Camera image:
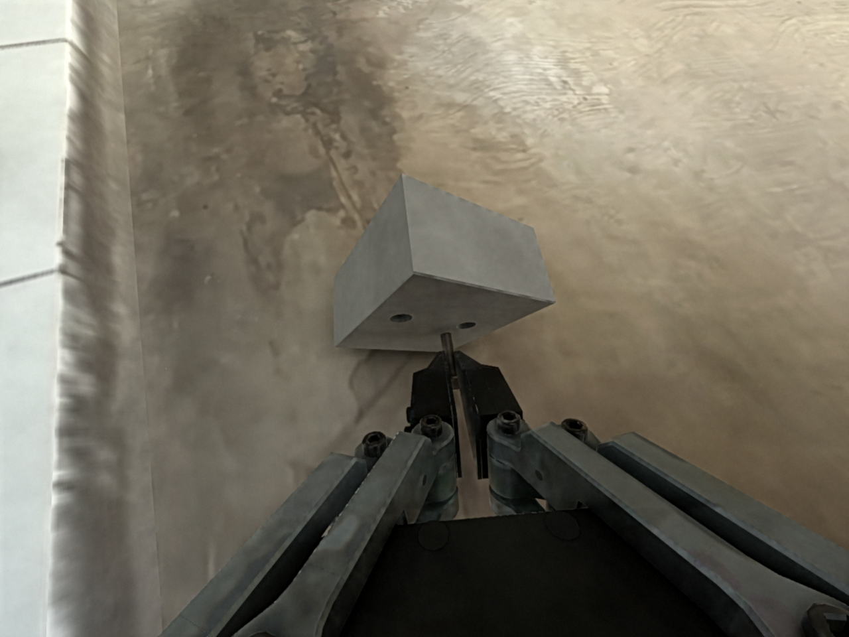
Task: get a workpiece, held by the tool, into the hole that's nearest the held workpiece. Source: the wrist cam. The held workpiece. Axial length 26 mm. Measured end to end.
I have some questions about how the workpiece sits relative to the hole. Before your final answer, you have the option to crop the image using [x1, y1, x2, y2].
[390, 310, 490, 410]
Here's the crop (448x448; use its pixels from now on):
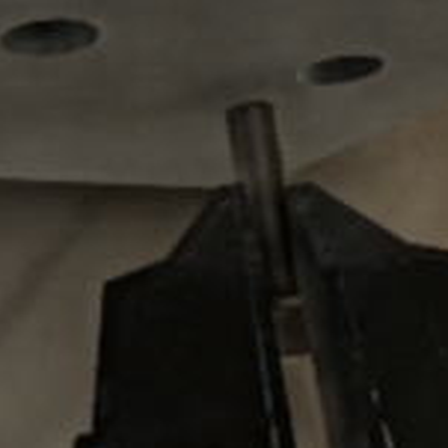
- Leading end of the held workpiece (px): (249, 107)
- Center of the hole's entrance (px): (340, 70)
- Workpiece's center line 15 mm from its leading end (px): (270, 247)
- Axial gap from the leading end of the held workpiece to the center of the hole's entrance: 1.9 mm
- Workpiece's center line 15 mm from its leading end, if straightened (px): (270, 246)
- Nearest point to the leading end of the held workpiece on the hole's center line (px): (343, 88)
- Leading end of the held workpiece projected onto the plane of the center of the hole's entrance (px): (247, 90)

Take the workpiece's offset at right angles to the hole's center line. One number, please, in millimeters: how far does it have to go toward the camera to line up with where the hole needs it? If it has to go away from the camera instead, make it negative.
+1.8 mm

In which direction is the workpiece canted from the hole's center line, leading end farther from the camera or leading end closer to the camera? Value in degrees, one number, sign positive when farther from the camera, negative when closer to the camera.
-1
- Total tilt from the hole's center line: 1 degree
